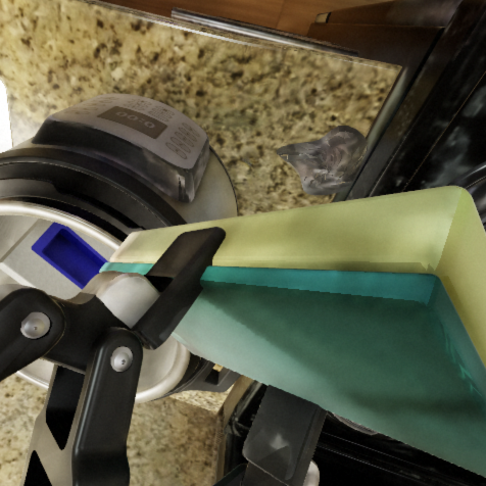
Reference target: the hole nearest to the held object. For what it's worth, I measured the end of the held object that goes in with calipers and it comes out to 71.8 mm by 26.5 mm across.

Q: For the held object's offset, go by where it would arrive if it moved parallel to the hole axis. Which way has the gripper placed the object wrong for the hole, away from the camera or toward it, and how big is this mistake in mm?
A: Toward the camera, 7 mm.
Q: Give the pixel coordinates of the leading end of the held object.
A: (163, 295)
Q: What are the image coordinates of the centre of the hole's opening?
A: (85, 266)
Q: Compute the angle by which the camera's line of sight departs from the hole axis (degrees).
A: 20
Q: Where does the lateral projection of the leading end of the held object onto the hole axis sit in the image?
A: (173, 258)
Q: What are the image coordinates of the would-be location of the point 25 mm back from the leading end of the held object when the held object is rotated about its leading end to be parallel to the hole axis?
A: (193, 297)
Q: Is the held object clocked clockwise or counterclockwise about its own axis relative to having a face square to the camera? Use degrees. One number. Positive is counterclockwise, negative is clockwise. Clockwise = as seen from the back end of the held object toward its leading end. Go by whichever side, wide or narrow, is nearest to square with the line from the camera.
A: -26
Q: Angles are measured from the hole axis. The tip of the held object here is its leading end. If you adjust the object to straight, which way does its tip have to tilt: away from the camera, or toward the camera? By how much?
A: Toward the camera, 2 degrees
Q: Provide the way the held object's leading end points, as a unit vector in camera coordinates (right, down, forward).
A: [-0.54, 0.02, 0.84]
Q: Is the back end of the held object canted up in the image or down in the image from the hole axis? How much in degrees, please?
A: 4° down
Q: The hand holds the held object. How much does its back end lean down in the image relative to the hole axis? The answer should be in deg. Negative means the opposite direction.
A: +4
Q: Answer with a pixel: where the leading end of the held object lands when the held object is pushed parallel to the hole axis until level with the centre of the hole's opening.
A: (77, 289)
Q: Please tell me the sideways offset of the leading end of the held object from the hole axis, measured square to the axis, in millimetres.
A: 21
